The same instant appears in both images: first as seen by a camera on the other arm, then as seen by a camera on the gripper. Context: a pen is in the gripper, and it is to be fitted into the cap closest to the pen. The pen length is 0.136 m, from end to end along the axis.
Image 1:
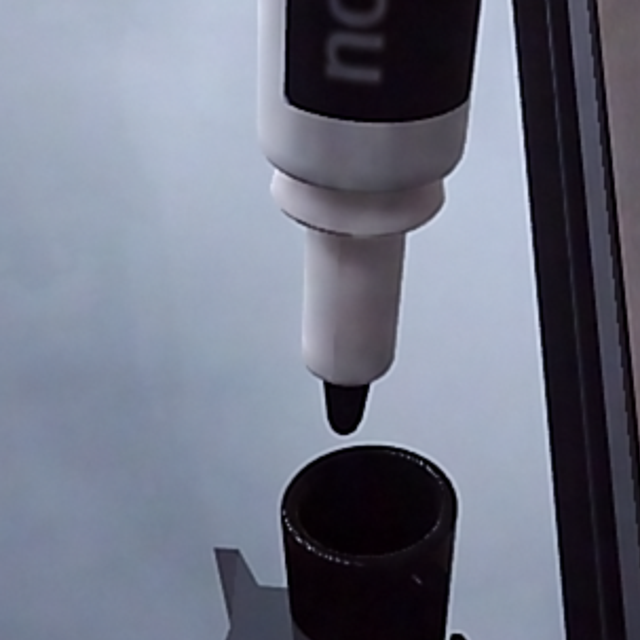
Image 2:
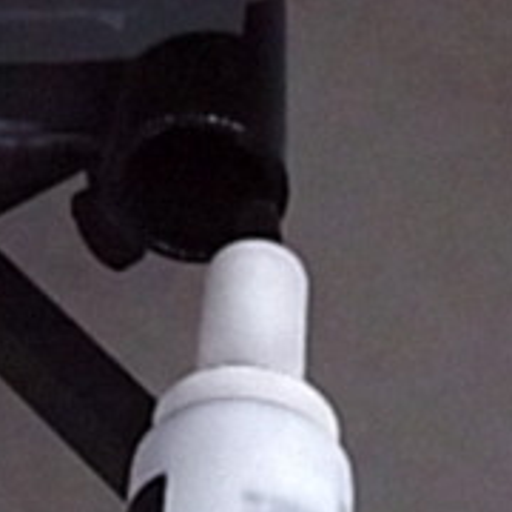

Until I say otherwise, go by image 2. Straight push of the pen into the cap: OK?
No. Swing the pen's rear end 3 deg closer to the camera, pivoting on its leading end. Move the pen 5.0 mm left and 1.9 mm farther from the camera. Then guide it straight in.
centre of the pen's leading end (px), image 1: (343, 432)
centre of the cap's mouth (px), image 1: (369, 500)
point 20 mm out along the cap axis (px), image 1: (371, 293)
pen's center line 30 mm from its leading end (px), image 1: (364, 102)
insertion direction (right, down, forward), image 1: [-0.06, 0.86, 0.50]
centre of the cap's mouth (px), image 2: (195, 192)
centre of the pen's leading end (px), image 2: (261, 205)
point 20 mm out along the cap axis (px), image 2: (178, 372)
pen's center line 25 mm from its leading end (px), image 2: (243, 454)
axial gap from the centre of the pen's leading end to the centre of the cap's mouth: 3.0 mm
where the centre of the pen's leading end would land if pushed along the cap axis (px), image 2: (262, 180)
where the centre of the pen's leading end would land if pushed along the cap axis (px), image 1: (343, 460)
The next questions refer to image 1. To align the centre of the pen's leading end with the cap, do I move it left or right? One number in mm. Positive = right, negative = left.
+2.1
